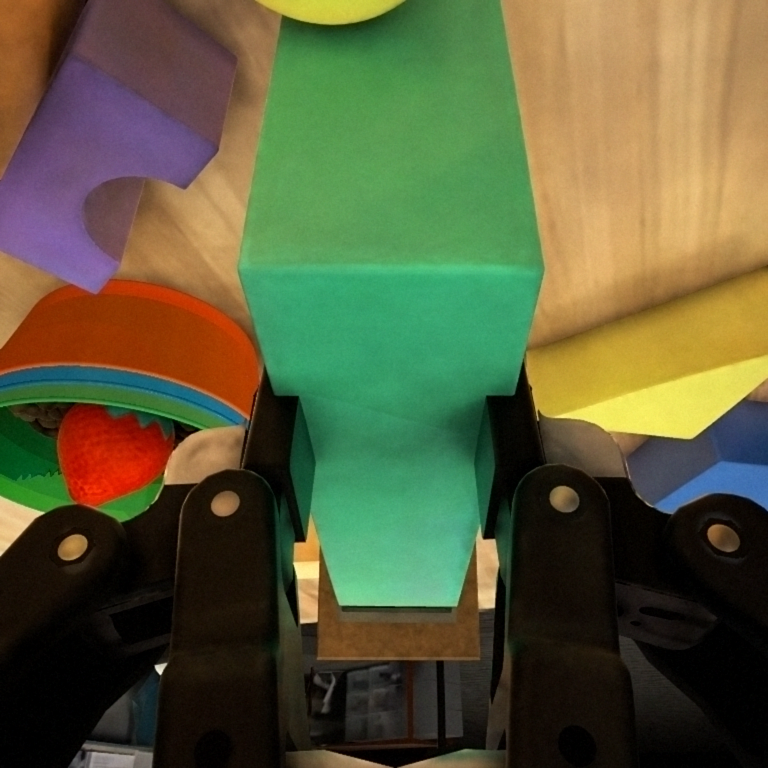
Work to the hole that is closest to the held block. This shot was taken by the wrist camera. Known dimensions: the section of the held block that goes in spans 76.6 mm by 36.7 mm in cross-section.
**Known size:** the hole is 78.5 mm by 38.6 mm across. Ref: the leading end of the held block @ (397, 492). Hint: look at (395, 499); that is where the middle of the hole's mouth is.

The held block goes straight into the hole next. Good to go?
No. Swing the held block's rear end 17 deg toward the bottom of the picture, pivoting on its leading end. Then guide it straight in.
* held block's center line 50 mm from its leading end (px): (395, 419)
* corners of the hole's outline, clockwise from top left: (344, 395), (446, 395), (451, 612), (340, 612)
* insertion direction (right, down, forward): [0.01, 0.28, 0.96]
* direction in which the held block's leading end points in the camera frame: [0.03, 0.54, 0.84]
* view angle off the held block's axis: 24 deg
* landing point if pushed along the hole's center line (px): (397, 498)
